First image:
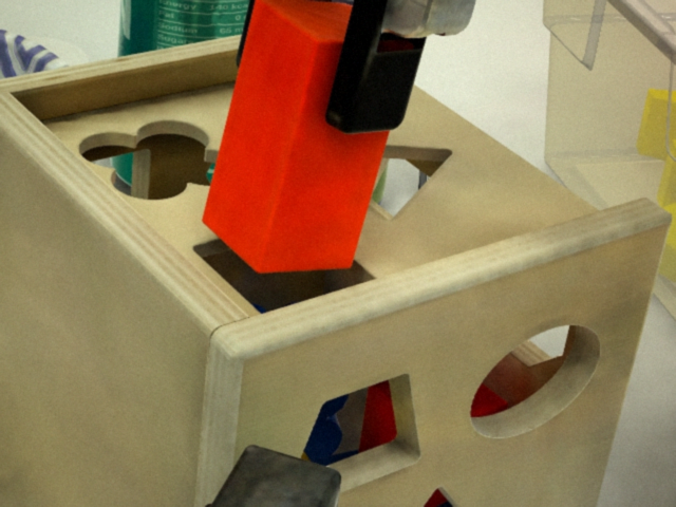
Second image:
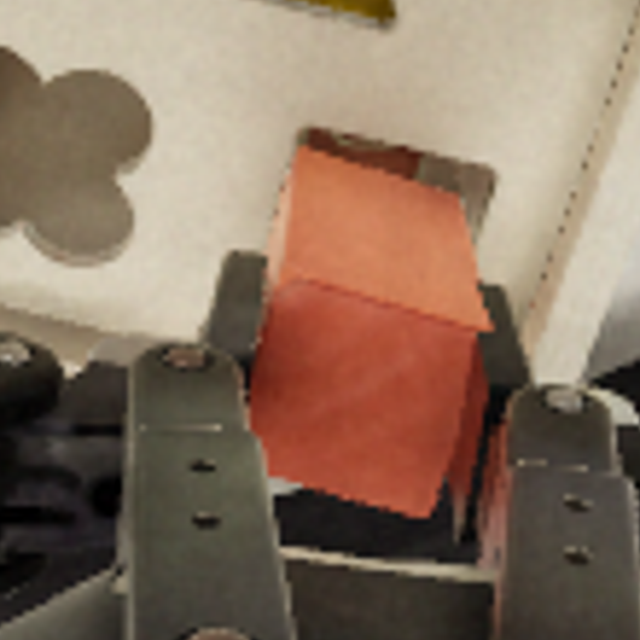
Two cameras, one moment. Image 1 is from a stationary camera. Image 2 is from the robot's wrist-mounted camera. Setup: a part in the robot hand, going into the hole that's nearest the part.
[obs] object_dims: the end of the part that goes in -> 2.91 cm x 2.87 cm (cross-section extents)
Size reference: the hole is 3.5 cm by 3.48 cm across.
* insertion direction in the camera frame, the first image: [-0.11, 0.84, 0.53]
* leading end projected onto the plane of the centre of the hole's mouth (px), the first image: x=274, y=259
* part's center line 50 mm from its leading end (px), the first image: x=324, y=60
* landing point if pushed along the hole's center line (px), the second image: x=354, y=235
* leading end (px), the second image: x=354, y=247
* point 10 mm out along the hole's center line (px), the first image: x=288, y=230
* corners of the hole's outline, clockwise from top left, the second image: x=299, y=123, x=501, y=169, x=443, y=335, x=253, y=295
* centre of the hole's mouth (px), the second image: x=374, y=234
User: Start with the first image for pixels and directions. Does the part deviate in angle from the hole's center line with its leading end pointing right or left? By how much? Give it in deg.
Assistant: left, 8°
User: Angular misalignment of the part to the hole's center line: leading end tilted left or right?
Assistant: left
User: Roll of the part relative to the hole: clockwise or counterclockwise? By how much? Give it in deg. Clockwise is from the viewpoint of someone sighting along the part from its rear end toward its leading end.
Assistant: clockwise, 3°
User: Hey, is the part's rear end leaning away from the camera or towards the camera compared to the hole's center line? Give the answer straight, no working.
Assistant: away
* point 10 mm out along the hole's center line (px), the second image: x=375, y=265
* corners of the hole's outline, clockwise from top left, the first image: x=189, y=247, x=302, y=216, x=381, y=282, x=265, y=317
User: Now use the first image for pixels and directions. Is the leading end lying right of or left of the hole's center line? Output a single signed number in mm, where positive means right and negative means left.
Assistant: -2.9
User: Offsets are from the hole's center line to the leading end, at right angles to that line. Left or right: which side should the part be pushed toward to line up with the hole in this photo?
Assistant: right
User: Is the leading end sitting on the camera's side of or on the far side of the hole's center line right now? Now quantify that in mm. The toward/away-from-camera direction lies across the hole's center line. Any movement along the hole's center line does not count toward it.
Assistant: far side, 2.0 mm
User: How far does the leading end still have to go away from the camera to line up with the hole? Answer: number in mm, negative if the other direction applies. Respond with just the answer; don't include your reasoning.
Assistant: -2.0
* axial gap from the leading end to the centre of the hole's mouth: 3.9 mm
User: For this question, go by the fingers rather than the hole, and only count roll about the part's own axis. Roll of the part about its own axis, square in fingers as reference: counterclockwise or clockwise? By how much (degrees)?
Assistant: clockwise, 10°
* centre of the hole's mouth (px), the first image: x=284, y=264
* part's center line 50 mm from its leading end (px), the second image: x=358, y=371
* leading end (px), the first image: x=275, y=245
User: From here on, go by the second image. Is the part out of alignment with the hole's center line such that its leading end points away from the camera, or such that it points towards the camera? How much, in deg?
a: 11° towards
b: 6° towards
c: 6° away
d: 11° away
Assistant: d
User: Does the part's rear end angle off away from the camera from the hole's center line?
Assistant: no
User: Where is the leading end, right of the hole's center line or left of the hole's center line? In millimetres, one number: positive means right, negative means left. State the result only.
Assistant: -3.5
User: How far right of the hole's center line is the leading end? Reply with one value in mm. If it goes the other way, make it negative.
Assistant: -3.5
